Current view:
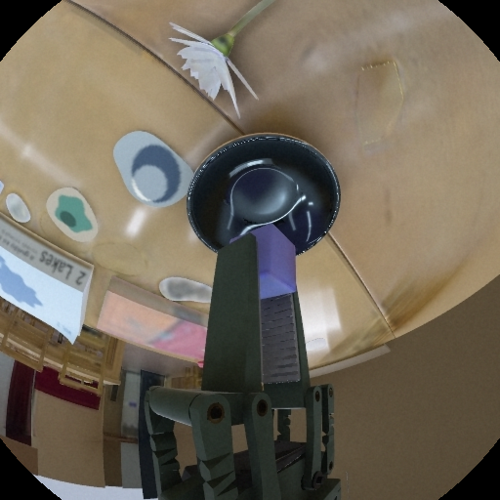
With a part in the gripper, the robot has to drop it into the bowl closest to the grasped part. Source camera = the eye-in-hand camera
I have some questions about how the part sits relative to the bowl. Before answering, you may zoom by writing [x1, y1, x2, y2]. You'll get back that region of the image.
[140, 60, 410, 330]
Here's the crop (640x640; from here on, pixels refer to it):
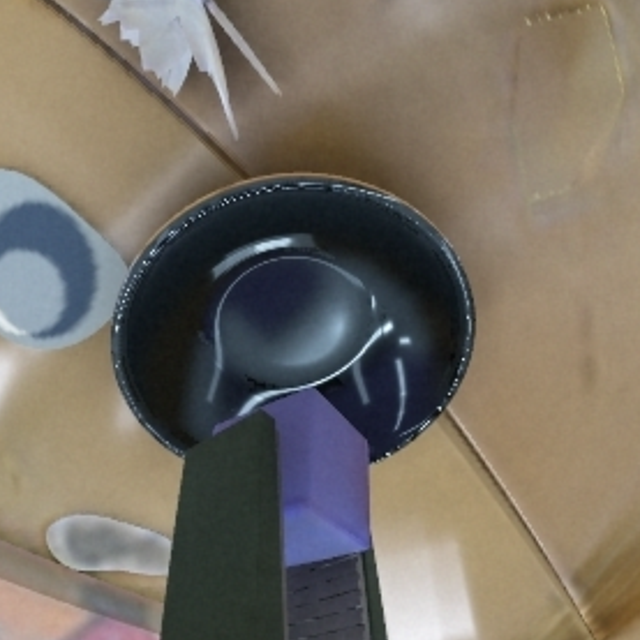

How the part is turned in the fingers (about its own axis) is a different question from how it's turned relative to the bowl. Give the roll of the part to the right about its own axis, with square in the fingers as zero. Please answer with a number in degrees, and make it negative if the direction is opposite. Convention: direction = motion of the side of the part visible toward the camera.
1

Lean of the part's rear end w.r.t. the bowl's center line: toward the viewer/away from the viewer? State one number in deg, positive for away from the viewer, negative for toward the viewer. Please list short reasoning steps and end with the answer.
Leading end at x=293, y=433
20 mm back along its center line: x=289, y=504
If it were straight, that would be at x=302, y=496
The difference has a component of 8.5 px away from the viewer
At about 2.6 px/mm, that's 8.5 / 2.6 = 3.3 mm
Its rear end leans asin(3.3 / 20) = 9° that way, so its leading end points toward the viewer
Answer: 9

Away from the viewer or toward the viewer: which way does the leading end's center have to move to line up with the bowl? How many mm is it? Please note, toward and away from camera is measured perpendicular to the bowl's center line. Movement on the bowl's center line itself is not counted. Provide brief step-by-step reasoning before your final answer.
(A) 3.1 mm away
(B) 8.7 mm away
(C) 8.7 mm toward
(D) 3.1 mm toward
Leading end at x=293, y=433, bowl at x=299, y=364
Gap along the axis ≈ 16.2 mm
Pushed straight in, it lands at x=287, y=391
Its miss has a component of 24.8 px away from the viewer
Scale that way ≈ 2.85 px/mm
Offset = 24.8 / 2.85 = 8.7 mm
Answer: C

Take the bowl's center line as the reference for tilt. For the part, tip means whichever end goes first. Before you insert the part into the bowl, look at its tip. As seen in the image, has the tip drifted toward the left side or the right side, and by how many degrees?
The right side, 10 degrees

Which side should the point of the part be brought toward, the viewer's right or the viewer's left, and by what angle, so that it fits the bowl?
The viewer's left, 10°
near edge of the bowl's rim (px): x=271, y=193
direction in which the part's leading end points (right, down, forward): [0.08, -0.85, 0.53]
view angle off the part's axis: 56°
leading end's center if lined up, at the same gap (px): x=306, y=405
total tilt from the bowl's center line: 14°
